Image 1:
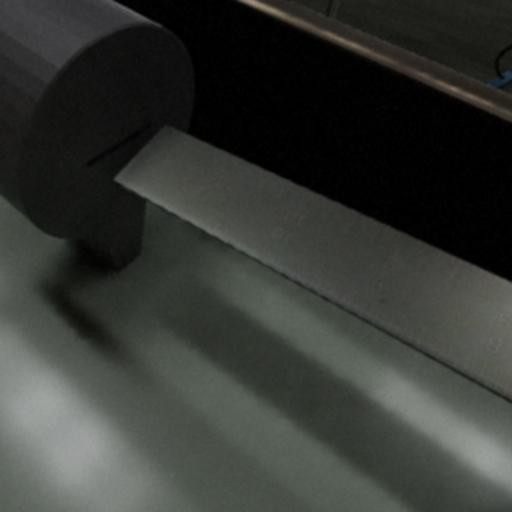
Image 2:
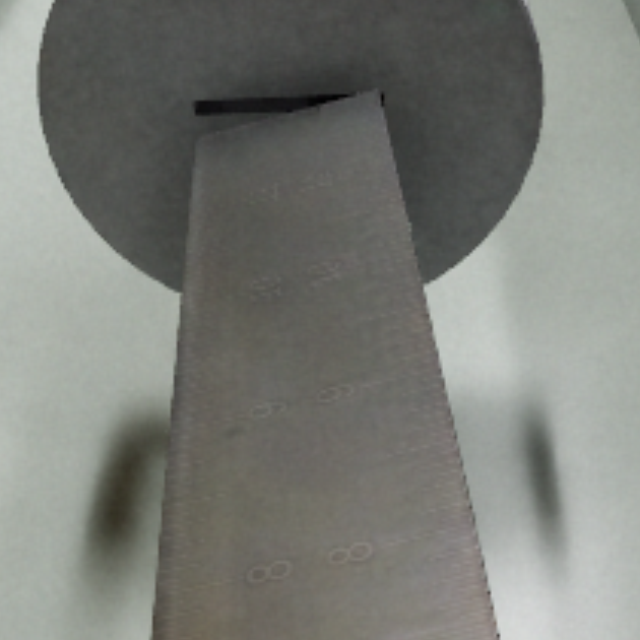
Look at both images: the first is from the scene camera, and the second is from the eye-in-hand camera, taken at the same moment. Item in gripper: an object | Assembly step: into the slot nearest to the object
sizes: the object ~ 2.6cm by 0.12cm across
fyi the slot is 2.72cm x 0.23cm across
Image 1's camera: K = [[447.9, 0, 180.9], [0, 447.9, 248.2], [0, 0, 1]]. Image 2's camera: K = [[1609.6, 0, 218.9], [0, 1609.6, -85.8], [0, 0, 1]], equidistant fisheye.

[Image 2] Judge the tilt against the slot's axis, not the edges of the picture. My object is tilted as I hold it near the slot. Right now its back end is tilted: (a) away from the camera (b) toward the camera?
b
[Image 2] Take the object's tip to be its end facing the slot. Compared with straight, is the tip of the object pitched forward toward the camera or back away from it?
The tip is pitched back away from the camera.
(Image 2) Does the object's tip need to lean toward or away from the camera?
It needs to lean toward the camera.
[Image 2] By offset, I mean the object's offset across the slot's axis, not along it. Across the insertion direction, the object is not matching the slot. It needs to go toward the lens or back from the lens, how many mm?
Back from the lens, 2.1 mm.
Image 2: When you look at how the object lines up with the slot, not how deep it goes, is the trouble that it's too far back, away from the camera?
No
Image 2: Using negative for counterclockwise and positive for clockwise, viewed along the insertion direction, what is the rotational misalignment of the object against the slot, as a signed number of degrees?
-11°
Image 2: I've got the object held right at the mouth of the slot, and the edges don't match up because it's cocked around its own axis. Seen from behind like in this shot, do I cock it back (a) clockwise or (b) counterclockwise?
a
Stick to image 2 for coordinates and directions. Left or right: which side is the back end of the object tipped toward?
Right
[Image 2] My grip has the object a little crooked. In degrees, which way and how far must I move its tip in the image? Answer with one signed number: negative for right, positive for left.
-4°
